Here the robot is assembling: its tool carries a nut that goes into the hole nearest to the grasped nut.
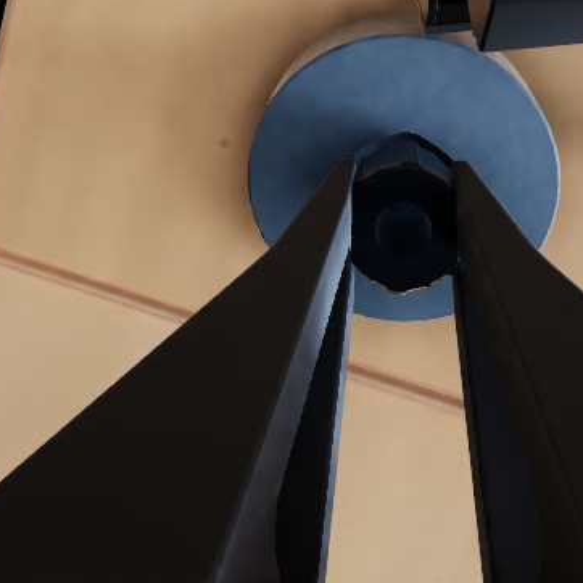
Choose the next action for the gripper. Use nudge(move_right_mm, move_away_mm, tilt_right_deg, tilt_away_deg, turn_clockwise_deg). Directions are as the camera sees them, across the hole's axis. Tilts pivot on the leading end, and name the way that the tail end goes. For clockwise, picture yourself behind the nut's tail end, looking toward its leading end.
nudge(-0.1, 1.9, 0, 11, 0)
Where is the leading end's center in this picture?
(403, 195)
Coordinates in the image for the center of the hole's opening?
(402, 185)
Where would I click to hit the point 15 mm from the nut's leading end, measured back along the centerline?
(403, 228)
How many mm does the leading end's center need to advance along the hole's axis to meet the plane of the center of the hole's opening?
7 mm
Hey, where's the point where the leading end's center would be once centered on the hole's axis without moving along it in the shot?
(402, 204)
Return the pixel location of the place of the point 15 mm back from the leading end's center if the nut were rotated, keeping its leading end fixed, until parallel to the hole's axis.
(404, 244)
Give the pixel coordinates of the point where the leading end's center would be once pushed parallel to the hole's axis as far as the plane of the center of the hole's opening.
(402, 176)
